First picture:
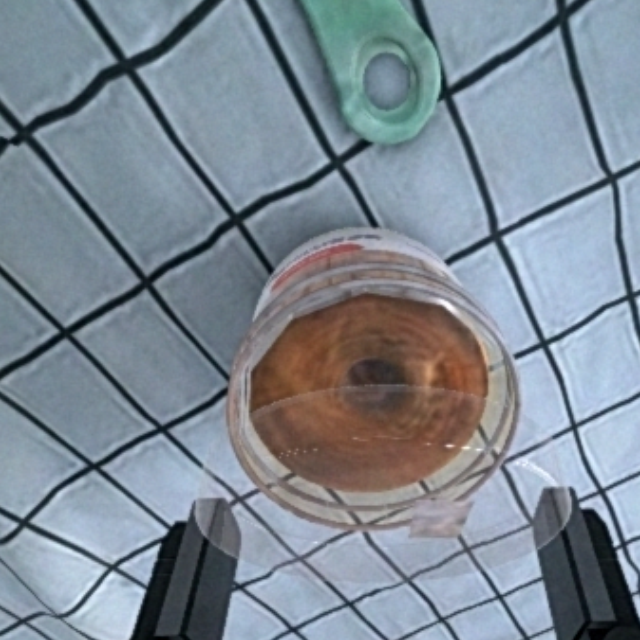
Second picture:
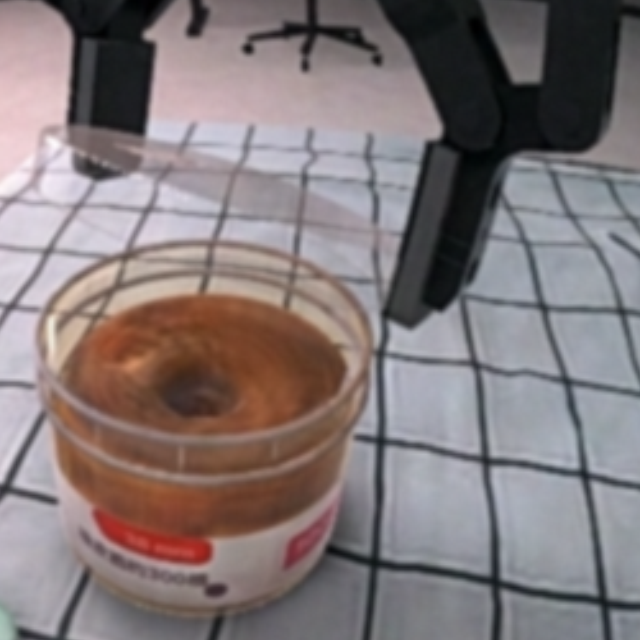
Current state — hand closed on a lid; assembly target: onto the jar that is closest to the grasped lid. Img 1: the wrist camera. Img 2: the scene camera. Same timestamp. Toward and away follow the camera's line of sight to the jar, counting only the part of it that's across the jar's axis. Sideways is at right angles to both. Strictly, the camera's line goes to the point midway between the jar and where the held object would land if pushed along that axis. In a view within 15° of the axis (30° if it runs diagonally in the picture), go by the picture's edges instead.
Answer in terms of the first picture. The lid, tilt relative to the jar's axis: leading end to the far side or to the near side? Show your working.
If it were straight, the lid would be seen about 41° from end-on
It's seen about 64° from end-on
Its tail end leans 64 - 41 = 23° to the far side, so its leading end points to the near side
Answer: near side

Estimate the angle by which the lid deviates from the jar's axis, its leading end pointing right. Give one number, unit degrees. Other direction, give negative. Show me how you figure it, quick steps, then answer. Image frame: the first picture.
Leading end at (384, 489)
10 mm back along its center line: (385, 527)
If it were straight, that would be at (389, 517)
The difference has a component of 5.4 px left
At about 4.23 px/mm, that's 5.4 / 4.23 = 1.3 mm
Its tail end leans asin(1.3 / 10) = 7° that way, so its leading end points right
Answer: 7

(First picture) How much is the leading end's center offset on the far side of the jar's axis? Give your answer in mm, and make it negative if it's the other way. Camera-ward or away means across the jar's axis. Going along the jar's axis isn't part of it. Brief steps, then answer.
The first picture: leading end at (384, 489), jar at (379, 427)
The second picture: leading end at (213, 228), jar at (202, 320)
Let g be the gap along the axis, d the offset away from the first picture's camera, and s the offset to the right in the first picture
s ≈ -1.2 mm
In the first picture it looks 15.6 mm out along the axis: 0.55 g + 0.83 d + 0.01 s = 15.6
In the second picture it looks 20.4 mm out along the axis: 0.83 g + 0.47 d + 0.31 s = 20.4
Solving: g = 23.0 mm, d = 3.6 mm
Answer: 3.6
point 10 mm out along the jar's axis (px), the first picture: (382, 447)
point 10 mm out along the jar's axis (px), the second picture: (202, 283)
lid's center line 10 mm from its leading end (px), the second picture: (225, 186)
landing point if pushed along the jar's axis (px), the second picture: (214, 314)
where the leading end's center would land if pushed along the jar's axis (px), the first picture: (376, 438)

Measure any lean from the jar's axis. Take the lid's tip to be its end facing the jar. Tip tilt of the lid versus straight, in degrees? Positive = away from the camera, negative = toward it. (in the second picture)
-16°

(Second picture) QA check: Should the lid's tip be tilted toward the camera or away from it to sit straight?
The tip should be tilted 16° away from the camera.

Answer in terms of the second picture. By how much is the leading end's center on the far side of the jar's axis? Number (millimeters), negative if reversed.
2.4
